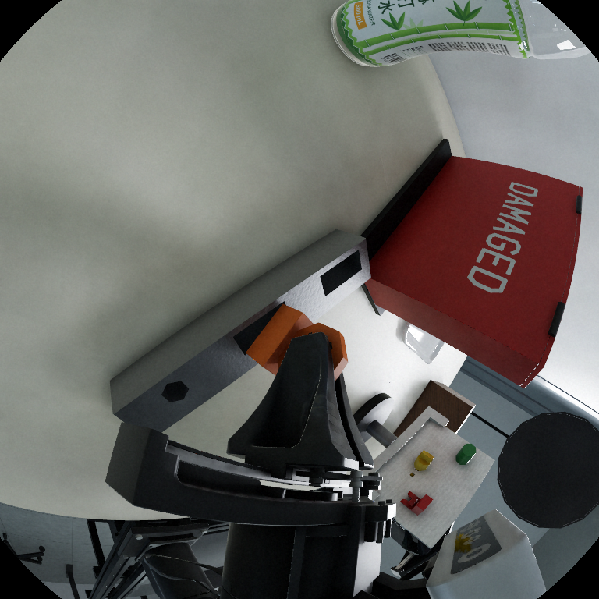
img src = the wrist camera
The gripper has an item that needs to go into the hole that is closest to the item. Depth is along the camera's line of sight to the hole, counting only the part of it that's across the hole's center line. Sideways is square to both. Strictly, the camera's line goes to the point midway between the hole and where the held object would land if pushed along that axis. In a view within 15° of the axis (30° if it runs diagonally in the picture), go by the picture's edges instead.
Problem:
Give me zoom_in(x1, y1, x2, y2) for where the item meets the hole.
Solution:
zoom_in(180, 270, 370, 460)
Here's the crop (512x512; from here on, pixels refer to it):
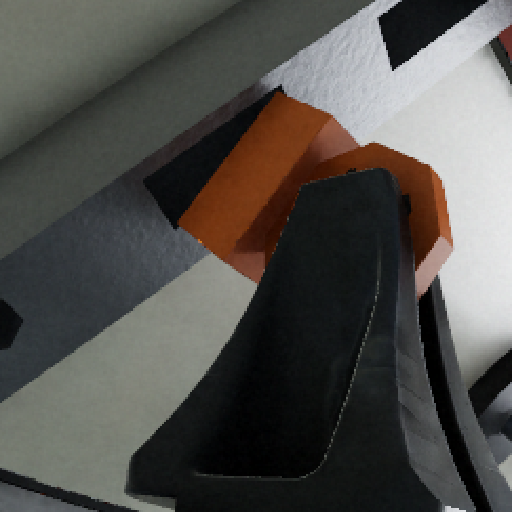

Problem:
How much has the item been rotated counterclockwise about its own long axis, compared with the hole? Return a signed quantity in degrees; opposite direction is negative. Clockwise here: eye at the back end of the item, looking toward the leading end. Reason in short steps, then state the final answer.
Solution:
Across its leading end, its midline runs from (200, 239) to (297, 111)
Matched to the hole, that would run from (187, 226) to (307, 126)
So it's rolled about 16° counterclockwise
Final answer: +16

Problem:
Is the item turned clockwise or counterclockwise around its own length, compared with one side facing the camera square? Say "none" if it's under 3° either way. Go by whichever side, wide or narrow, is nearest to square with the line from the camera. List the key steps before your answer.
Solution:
Across its leading end, its midline runs from (200, 239) to (297, 111)
Square to the camera, that would run from (206, 243) to (291, 106)
So it's rolled about 7° clockwise
Final answer: Clockwise

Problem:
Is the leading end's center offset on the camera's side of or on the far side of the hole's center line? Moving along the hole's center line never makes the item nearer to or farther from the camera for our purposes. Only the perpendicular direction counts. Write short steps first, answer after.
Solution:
Leading end at (248, 175), hole at (227, 158)
Gap along the axis ≈ 4.6 mm
Pushed straight in, it lands at (239, 166)
Its miss has a component of 14.3 px away from the camera
Scale that way ≈ 2.94 px/mm
Offset = 14.3 / 2.94 = 4.9 mm
Final answer: Far side

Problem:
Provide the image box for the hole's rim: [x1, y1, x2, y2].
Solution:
[142, 83, 303, 230]

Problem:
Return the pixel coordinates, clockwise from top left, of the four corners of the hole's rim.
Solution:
(142, 180), (281, 83), (303, 137), (174, 230)

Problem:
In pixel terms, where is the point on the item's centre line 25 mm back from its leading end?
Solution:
(311, 212)

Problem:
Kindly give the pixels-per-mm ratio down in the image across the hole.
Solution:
4.1

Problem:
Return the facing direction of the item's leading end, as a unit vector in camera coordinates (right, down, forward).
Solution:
[-0.62, -0.23, 0.75]

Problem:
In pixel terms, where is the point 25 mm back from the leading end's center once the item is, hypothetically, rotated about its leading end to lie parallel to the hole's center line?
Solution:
(307, 229)

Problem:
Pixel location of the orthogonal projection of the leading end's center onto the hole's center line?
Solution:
(236, 167)
